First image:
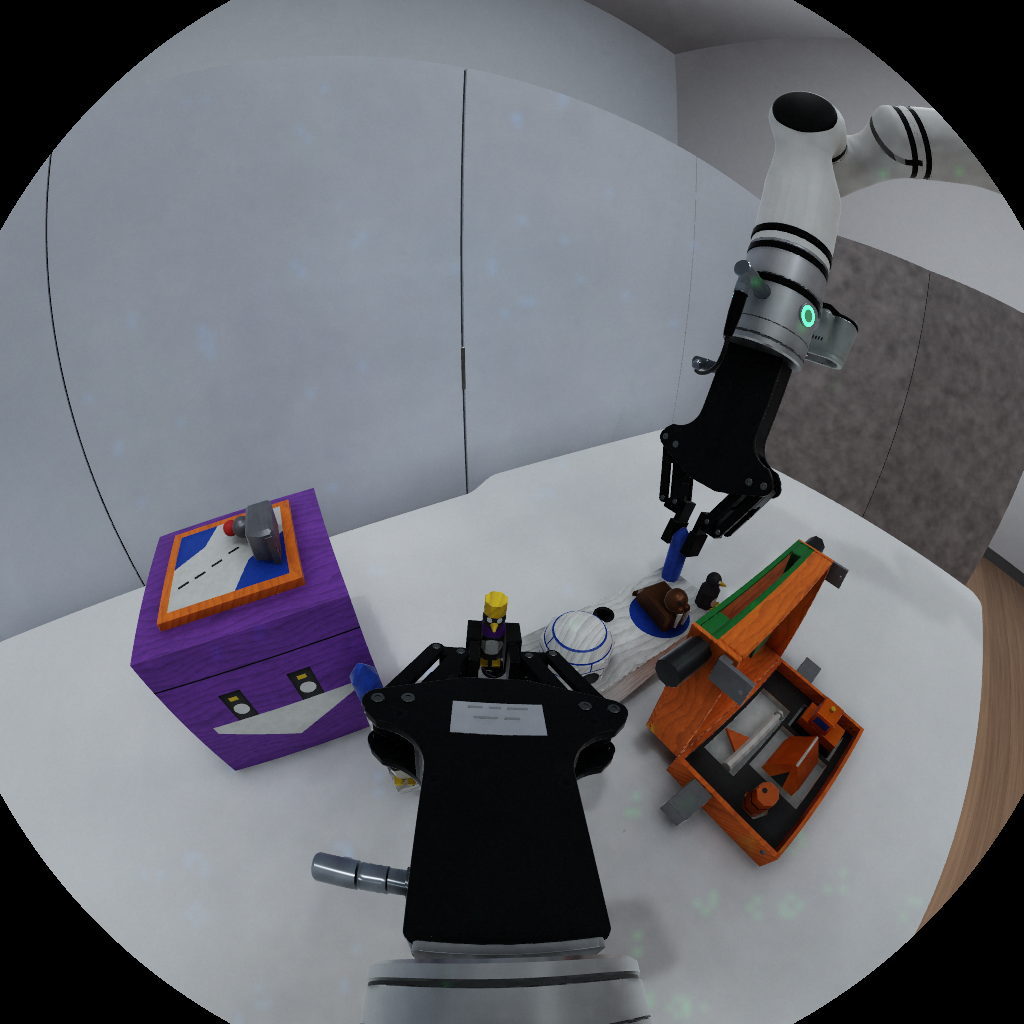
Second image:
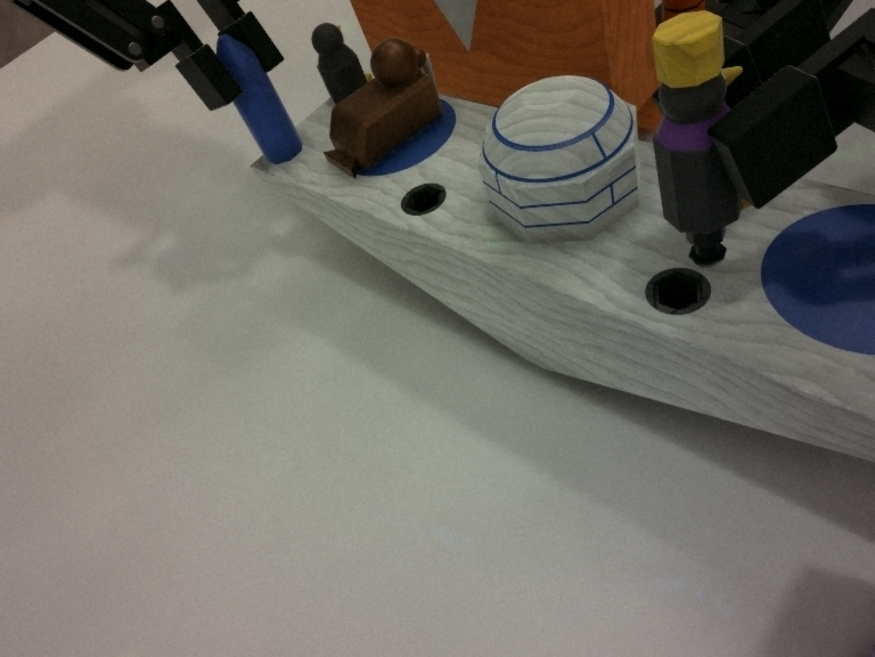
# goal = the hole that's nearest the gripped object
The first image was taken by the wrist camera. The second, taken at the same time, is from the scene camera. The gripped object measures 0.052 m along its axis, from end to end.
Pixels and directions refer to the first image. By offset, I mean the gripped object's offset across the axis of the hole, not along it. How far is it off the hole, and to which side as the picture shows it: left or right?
3 mm to the left

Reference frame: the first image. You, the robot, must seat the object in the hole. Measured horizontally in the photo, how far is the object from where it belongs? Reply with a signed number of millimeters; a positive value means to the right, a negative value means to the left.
-3 mm

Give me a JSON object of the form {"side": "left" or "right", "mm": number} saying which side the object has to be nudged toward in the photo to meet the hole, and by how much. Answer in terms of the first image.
{"side": "right", "mm": 3}

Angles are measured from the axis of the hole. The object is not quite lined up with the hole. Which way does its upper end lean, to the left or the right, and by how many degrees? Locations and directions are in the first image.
To the right, 6°

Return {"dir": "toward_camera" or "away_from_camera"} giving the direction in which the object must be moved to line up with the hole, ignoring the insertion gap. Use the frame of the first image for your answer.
{"dir": "away_from_camera"}

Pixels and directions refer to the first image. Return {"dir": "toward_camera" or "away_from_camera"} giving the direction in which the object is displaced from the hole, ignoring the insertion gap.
{"dir": "toward_camera"}
